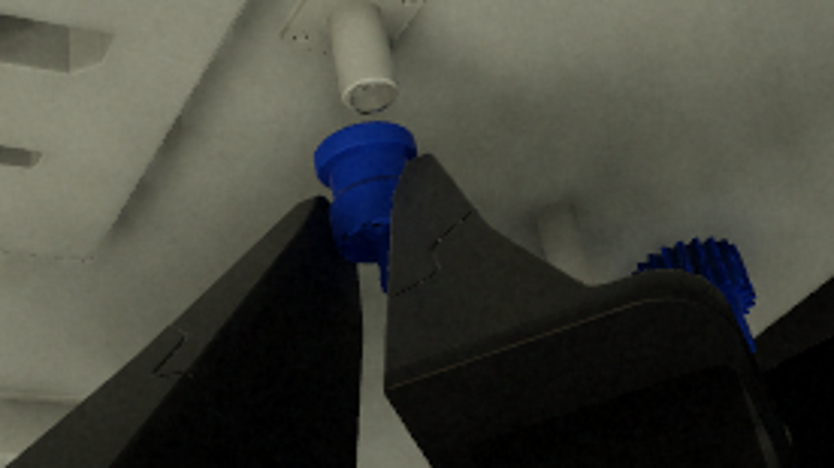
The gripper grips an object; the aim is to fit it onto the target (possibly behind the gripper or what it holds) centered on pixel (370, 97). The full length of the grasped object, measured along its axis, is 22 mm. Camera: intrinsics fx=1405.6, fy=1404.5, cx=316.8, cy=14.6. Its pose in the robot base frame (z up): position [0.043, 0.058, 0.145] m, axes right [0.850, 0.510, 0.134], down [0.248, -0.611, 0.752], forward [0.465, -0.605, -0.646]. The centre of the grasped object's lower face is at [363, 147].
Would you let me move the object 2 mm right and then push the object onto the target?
Not yet. Tilt the object's back end 5 degrees closer to the camera, pivoting on its leading end. Then make that move, and slide it straight on.
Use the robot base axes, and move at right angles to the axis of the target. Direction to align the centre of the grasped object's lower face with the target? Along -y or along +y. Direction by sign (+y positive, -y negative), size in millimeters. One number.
2
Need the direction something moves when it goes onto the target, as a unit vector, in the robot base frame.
[0.00, 0.00, -1.00]
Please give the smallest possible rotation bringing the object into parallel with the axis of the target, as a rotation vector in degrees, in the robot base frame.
[-3, -5, 0]
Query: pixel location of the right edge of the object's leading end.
[413, 136]
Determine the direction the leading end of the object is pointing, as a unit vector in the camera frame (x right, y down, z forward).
[-0.18, -0.80, 0.57]
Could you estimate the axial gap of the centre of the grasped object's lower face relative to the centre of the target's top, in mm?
8
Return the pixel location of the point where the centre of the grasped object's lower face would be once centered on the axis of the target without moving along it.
[379, 142]
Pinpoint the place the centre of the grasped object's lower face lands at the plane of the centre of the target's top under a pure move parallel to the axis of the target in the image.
[354, 102]
